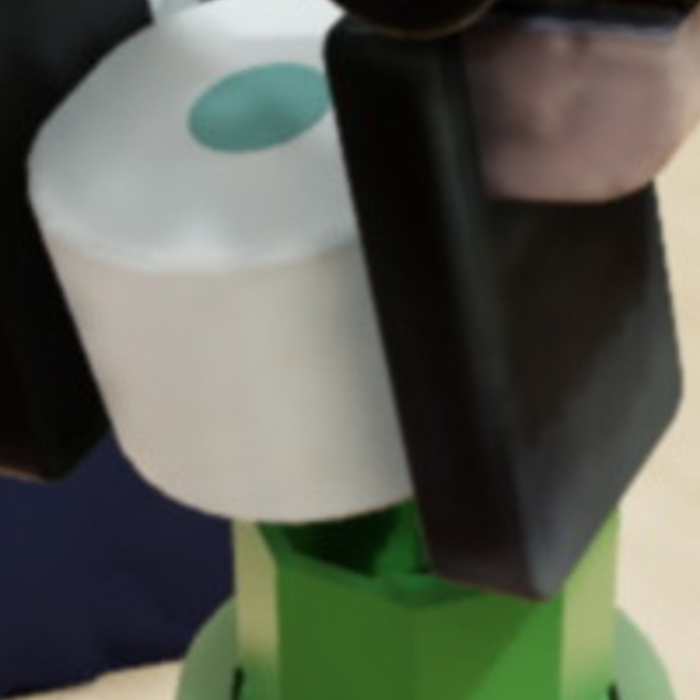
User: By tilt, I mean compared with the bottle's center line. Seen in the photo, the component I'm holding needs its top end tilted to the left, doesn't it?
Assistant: No
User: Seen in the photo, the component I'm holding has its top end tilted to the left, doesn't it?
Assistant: Yes
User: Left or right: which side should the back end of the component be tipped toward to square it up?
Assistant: Right
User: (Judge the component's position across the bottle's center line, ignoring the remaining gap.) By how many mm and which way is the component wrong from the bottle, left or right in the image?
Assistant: 5.4 mm left
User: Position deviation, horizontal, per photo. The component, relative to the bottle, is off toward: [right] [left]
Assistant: Left
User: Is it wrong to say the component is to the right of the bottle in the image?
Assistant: Yes
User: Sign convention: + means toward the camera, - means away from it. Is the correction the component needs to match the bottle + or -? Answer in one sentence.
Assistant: The correction is +.
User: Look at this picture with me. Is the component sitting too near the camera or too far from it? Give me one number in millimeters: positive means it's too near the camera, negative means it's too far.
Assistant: -4.2 mm
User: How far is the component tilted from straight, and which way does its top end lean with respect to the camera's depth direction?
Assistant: 3 degrees, top end toward the camera
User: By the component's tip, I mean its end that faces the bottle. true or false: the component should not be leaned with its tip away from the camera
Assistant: true
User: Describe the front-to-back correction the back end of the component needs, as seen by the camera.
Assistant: Leaning away from the camera
